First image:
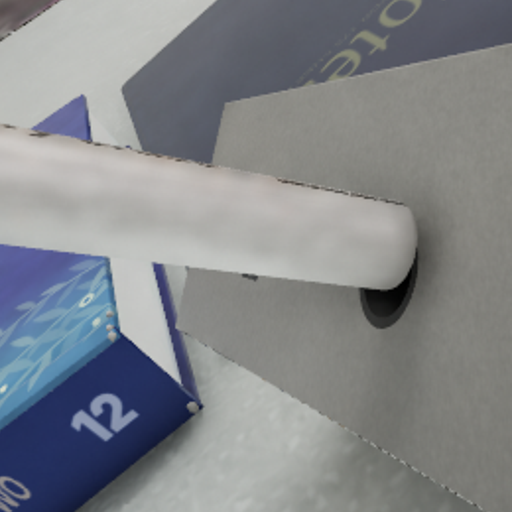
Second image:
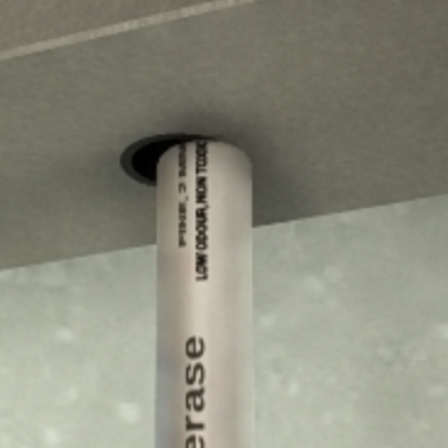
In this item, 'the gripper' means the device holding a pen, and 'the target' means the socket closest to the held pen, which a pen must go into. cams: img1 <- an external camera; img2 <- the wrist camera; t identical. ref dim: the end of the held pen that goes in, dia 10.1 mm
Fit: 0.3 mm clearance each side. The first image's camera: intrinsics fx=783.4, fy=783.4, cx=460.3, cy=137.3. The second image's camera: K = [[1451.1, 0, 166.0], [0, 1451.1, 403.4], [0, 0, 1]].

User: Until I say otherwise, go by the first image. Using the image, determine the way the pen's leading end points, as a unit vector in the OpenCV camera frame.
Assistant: [0.80, 0.21, 0.56]
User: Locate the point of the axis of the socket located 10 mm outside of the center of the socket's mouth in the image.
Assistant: (311, 260)
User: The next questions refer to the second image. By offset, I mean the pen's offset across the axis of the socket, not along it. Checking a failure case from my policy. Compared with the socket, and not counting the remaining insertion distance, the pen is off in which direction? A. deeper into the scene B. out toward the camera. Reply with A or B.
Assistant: B
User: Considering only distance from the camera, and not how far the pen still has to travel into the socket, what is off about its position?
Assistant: It is too close to the camera
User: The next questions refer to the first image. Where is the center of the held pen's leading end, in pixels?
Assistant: (396, 246)
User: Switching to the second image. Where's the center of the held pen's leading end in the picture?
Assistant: (204, 159)
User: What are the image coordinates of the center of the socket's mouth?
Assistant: (179, 162)
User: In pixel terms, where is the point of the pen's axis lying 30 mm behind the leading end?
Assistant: (204, 423)
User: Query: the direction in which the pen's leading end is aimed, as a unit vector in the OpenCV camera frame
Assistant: [0.01, -0.95, 0.30]
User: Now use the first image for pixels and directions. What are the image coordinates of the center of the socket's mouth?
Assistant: (387, 271)
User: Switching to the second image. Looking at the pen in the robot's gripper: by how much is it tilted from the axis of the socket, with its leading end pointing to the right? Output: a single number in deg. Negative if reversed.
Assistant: 0
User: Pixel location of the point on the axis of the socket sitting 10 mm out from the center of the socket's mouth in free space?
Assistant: (178, 244)
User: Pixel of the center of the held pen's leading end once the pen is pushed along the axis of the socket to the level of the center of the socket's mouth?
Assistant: (204, 142)
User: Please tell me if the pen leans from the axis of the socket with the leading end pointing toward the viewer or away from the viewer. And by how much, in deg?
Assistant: Toward, 1°
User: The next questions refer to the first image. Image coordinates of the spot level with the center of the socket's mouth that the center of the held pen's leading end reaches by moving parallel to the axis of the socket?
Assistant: (410, 248)
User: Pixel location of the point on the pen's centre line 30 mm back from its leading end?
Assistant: (123, 202)
